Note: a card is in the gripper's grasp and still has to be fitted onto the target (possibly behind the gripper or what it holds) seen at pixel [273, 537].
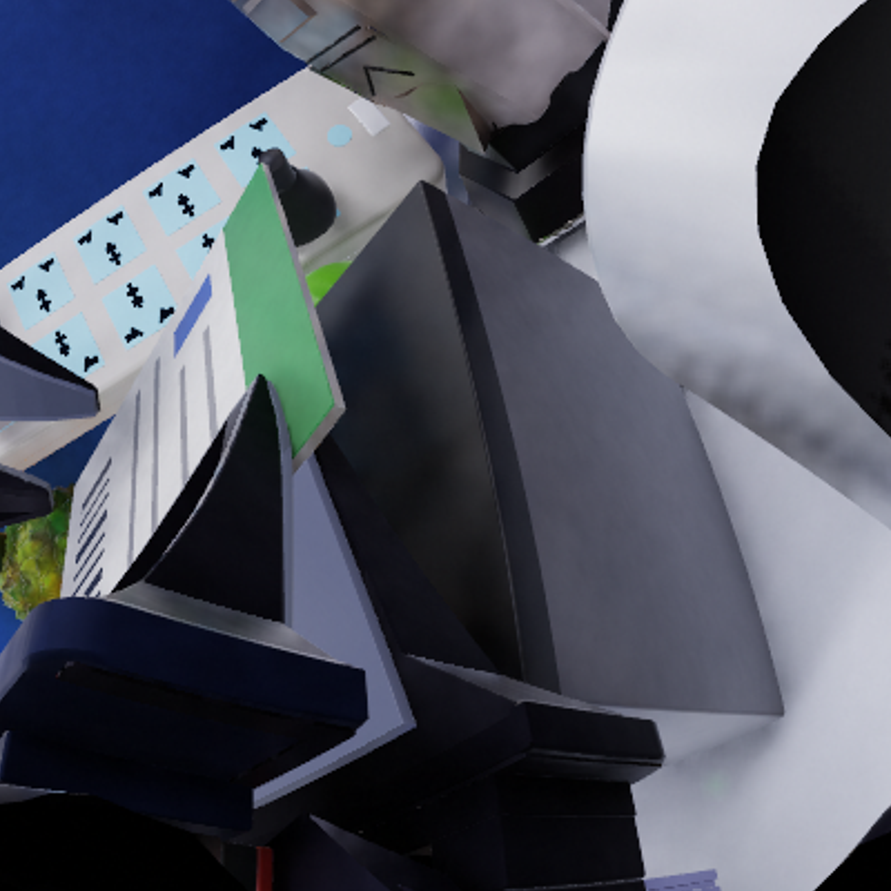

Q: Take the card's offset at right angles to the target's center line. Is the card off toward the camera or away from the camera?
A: toward the camera
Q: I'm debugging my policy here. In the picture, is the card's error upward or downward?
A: Upward
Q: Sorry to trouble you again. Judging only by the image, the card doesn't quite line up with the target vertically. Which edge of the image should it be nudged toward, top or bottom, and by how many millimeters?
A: Bottom, 8.5 mm
